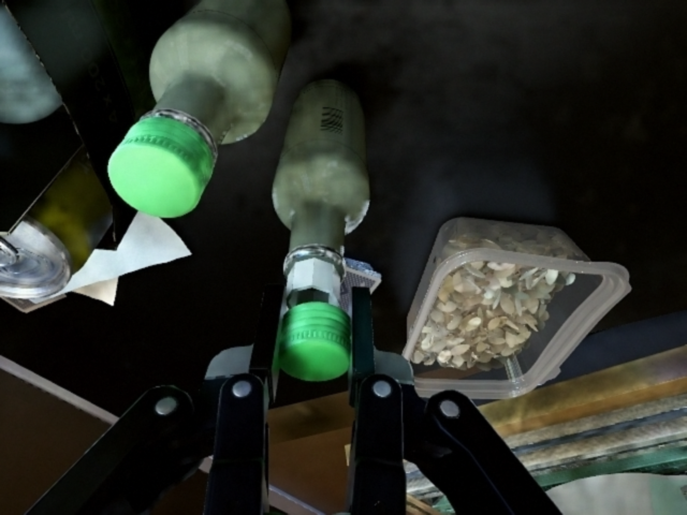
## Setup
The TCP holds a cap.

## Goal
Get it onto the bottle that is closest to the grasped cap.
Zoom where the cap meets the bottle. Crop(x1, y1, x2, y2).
crop(250, 280, 380, 410)
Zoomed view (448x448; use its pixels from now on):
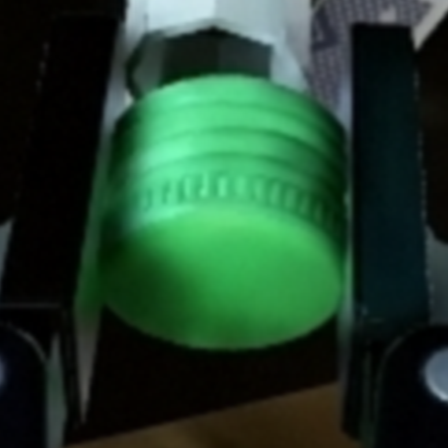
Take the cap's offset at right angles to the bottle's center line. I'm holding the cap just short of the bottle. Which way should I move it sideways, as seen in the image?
Left.
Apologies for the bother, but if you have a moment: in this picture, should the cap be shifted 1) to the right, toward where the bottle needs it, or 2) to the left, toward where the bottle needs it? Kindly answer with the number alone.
2
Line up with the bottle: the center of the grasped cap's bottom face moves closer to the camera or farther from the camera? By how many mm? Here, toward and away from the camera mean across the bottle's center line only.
closer, 0.1 mm
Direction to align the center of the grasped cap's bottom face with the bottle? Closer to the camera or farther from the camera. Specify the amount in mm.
closer, 0.1 mm
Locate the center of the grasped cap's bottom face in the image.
[230, 145]
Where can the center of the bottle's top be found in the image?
[212, 81]
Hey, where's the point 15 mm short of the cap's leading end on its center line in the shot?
[224, 269]
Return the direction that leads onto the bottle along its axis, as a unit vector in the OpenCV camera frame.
[0.01, -0.69, 0.72]
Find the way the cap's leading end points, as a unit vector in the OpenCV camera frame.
[-0.01, -0.69, 0.72]
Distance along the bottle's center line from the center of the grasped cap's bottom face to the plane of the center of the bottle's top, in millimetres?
8.4 mm
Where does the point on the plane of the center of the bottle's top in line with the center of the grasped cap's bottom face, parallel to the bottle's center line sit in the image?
[235, 83]
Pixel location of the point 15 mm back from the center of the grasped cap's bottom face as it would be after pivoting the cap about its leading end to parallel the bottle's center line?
[222, 269]
